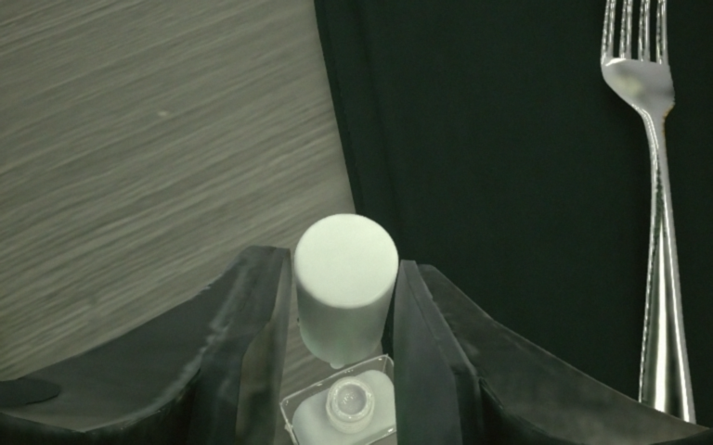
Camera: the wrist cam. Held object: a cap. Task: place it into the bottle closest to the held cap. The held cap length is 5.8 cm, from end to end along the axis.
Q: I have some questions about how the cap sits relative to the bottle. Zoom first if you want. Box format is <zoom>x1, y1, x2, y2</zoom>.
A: <zoom>280, 300, 410, 430</zoom>
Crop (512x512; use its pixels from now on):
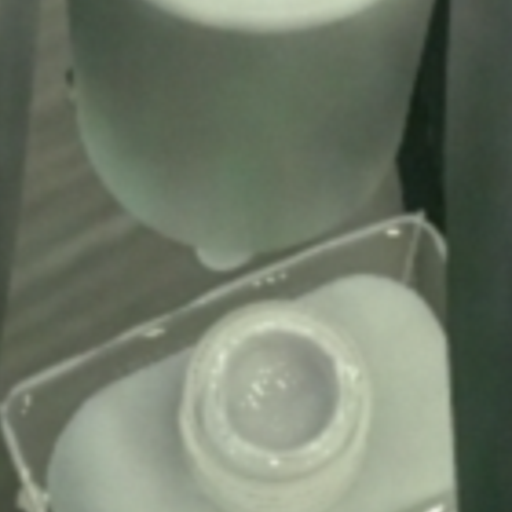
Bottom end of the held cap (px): (229, 250)
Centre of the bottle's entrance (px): (278, 388)
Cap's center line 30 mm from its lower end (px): (243, 72)
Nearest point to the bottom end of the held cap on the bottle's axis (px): (285, 312)
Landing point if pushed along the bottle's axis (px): (227, 331)

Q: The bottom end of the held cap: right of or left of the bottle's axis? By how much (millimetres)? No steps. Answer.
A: Left, 3.1 mm

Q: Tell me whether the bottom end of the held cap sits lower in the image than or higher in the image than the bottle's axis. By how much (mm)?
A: Higher, 3.5 mm

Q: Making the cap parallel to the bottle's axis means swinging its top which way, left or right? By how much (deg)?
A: Left, 1 degree

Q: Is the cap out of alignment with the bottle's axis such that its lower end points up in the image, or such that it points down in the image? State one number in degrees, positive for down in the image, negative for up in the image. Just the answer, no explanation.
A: 0
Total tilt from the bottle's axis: 1 degree
